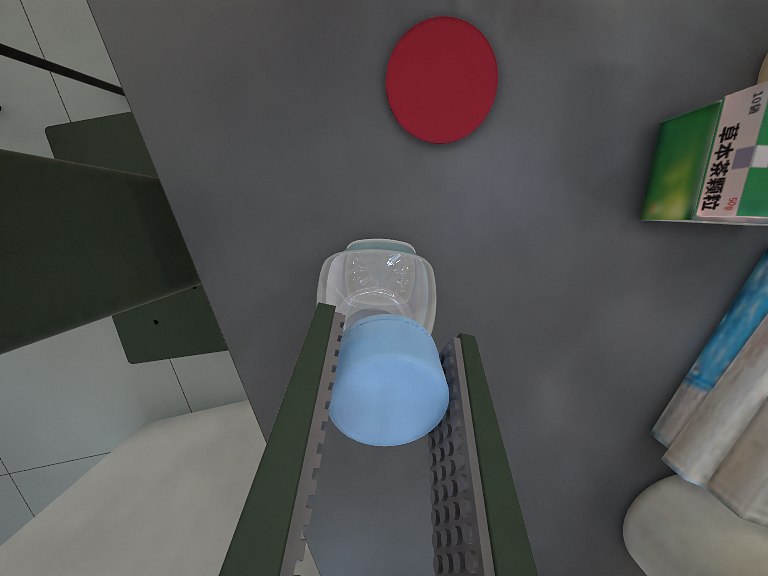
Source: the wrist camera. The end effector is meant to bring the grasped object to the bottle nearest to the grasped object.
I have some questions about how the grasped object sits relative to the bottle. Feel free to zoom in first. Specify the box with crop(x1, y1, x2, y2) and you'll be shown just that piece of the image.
crop(250, 270, 470, 490)
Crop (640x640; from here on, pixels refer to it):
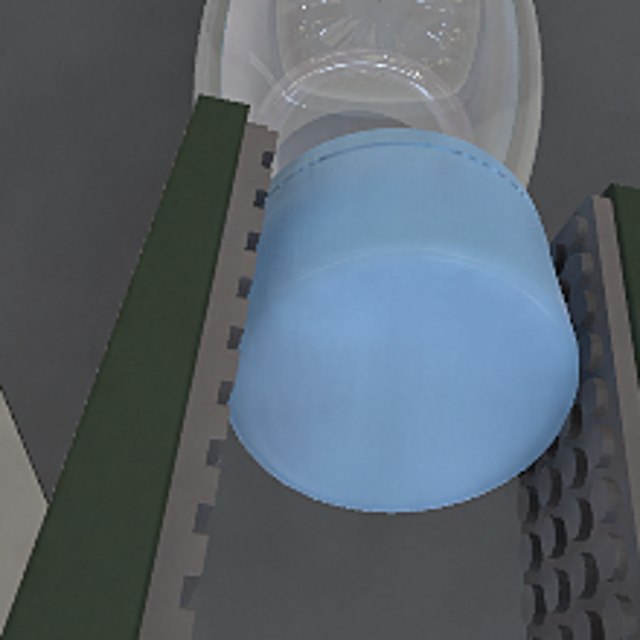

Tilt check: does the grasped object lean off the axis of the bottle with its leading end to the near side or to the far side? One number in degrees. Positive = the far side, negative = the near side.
-13

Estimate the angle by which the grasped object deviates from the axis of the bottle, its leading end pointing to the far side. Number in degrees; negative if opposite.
-13

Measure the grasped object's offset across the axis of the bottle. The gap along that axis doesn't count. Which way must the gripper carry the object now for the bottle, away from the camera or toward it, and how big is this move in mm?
Away from the camera, 3.1 mm.

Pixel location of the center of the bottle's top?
[361, 160]

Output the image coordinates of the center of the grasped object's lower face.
[392, 256]

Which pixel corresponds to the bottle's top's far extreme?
[355, 266]

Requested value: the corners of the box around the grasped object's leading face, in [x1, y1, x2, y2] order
[240, 125, 542, 369]

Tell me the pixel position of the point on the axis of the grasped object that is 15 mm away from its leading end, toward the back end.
[400, 363]

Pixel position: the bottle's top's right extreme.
[476, 167]

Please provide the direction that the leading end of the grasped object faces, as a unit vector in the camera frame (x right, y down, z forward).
[-0.05, -0.43, 0.90]

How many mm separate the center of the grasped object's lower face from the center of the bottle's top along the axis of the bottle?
38.0 mm

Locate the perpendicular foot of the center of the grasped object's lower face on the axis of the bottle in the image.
[348, 281]

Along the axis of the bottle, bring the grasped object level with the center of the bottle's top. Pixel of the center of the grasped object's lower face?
[392, 142]
